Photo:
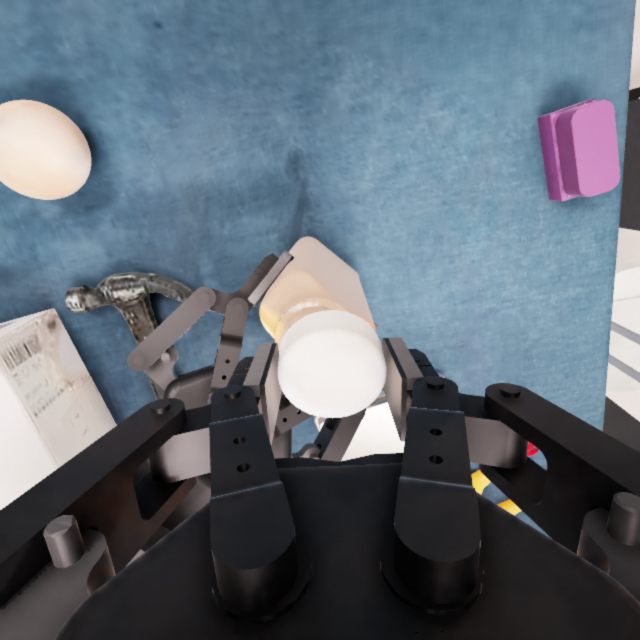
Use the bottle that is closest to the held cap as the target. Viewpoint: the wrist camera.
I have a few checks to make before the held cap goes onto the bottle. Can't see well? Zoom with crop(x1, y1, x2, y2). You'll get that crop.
crop(210, 230, 420, 440)
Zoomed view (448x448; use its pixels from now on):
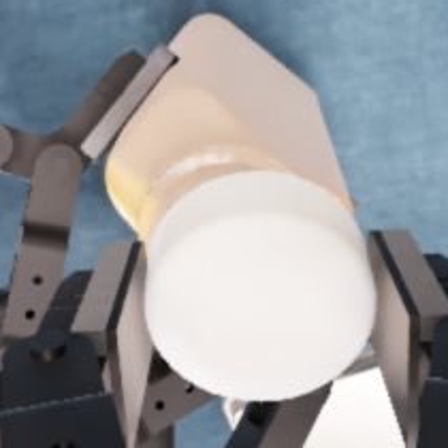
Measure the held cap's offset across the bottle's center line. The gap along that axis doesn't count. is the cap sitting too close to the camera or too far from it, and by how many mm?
too close to the camera, 8.0 mm
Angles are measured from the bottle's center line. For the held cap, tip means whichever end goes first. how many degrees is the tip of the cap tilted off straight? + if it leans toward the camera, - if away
+10°
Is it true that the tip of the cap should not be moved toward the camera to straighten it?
Yes
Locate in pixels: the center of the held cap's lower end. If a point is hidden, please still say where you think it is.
(258, 265)
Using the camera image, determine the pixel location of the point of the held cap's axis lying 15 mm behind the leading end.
(260, 315)
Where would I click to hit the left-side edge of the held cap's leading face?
(148, 266)
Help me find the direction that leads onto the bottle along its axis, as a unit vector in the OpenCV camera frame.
[0.01, -0.33, 0.94]
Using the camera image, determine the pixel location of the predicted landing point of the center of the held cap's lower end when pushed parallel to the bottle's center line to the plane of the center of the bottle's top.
(256, 219)
